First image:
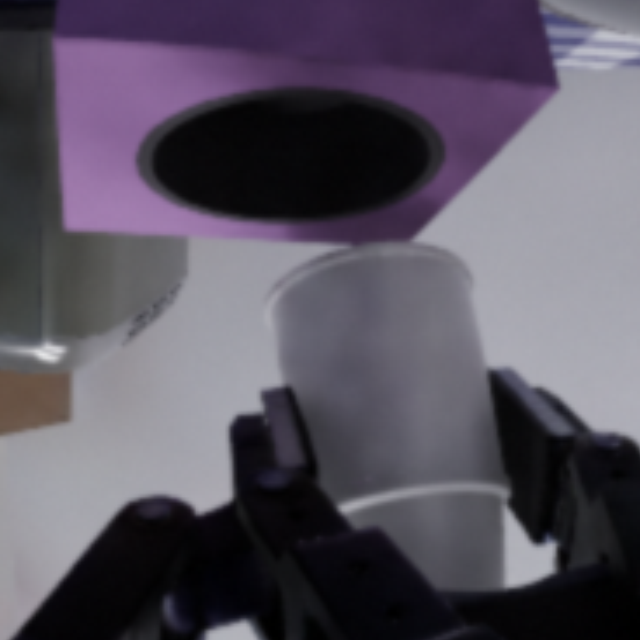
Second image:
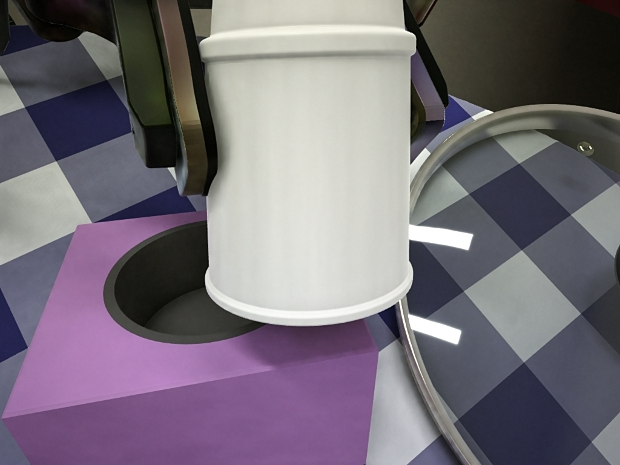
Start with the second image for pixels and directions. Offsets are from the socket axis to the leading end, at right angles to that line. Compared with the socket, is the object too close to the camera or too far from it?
Too close

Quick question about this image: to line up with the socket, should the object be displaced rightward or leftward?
It should be displaced leftward.

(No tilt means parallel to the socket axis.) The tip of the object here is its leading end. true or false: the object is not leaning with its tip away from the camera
true

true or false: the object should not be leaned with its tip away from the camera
false

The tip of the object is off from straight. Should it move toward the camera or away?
away
